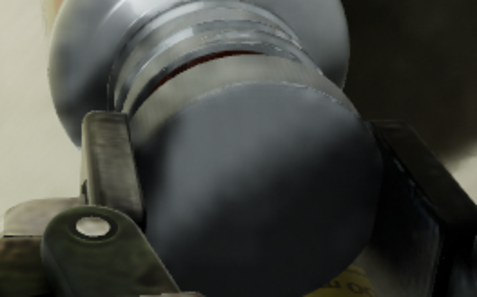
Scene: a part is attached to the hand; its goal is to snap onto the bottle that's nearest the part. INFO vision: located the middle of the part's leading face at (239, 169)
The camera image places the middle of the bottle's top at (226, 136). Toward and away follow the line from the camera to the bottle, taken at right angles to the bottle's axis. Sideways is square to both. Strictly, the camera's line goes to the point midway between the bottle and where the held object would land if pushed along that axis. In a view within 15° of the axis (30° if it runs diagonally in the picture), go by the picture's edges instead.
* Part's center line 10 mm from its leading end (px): (251, 200)
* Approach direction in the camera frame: [0.00, -0.49, 0.87]
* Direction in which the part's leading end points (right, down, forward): [0.02, -0.44, 0.90]
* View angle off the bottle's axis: 31°
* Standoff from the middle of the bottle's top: 8.3 mm
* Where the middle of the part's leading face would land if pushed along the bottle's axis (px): (229, 144)
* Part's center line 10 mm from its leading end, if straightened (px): (253, 202)
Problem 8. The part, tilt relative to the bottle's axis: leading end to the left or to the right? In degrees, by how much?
0°
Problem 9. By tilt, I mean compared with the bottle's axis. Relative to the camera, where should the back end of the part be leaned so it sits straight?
Away from the camera
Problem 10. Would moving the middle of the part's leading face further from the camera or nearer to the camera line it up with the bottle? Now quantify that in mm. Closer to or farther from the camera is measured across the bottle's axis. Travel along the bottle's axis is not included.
1.7 mm nearer
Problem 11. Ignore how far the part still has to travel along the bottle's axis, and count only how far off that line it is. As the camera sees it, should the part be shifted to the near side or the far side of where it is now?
the near side
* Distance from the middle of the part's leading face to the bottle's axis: 1.7 mm
